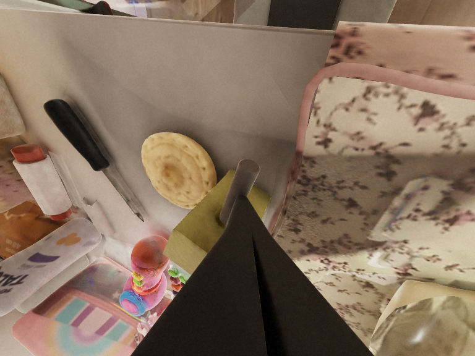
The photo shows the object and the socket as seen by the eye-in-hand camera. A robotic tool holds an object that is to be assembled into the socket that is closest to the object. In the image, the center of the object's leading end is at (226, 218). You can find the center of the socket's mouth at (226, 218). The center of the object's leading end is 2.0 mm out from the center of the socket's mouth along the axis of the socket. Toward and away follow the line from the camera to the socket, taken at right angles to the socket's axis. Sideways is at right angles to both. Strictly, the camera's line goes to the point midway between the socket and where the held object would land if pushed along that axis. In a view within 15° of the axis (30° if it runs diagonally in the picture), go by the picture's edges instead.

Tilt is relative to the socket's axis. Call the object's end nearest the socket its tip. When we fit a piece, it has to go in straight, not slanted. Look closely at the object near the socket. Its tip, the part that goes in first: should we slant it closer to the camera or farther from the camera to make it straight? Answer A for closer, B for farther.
A

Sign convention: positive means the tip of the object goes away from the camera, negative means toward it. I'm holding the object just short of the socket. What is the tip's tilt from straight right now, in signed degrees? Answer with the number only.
7

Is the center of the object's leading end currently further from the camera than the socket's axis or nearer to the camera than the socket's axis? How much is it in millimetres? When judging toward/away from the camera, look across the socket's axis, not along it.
Nearer, 1.6 mm

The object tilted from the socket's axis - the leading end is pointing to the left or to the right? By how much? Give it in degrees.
Right, 8°

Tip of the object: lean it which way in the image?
Left
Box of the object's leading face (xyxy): [218, 211, 234, 226]
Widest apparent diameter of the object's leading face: 17 px
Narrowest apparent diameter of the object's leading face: 14 px
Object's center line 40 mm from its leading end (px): (246, 172)
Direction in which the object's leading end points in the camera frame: [-0.27, 0.69, 0.67]
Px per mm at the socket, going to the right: 1.6
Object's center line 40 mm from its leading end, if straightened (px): (260, 174)
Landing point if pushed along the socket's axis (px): (225, 220)
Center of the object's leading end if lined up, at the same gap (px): (227, 216)
